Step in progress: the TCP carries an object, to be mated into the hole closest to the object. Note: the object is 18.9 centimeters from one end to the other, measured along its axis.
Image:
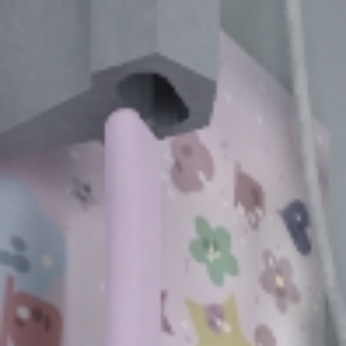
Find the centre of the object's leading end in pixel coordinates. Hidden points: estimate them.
[133, 125]
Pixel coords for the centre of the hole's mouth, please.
[153, 101]
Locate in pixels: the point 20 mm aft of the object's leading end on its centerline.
[132, 212]
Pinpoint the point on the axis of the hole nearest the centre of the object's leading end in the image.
[153, 134]
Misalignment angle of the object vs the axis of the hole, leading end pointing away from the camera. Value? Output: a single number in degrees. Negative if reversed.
2
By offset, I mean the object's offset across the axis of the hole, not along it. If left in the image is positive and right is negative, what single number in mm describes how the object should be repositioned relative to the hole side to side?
-4.2 mm
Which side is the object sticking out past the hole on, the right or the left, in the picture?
left
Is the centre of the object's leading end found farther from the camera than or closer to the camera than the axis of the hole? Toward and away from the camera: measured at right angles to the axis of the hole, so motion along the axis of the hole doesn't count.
closer
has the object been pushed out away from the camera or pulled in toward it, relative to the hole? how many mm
pulled in toward the camera, 2.6 mm
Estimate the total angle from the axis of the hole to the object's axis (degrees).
2
